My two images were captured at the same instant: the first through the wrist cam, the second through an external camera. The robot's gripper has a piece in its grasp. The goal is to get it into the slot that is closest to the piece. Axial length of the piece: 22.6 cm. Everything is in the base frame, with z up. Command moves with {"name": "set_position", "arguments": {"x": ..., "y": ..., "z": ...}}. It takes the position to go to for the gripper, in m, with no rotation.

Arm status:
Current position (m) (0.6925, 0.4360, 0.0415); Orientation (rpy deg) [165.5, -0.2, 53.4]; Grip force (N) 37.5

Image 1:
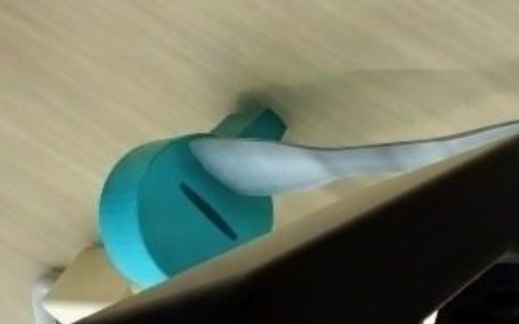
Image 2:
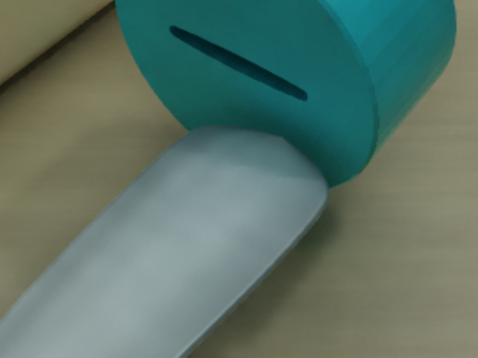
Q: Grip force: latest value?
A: 37.5 N
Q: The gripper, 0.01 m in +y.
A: {"name": "set_position", "arguments": {"x": 0.6925, "y": 0.4460, "z": 0.0415}}
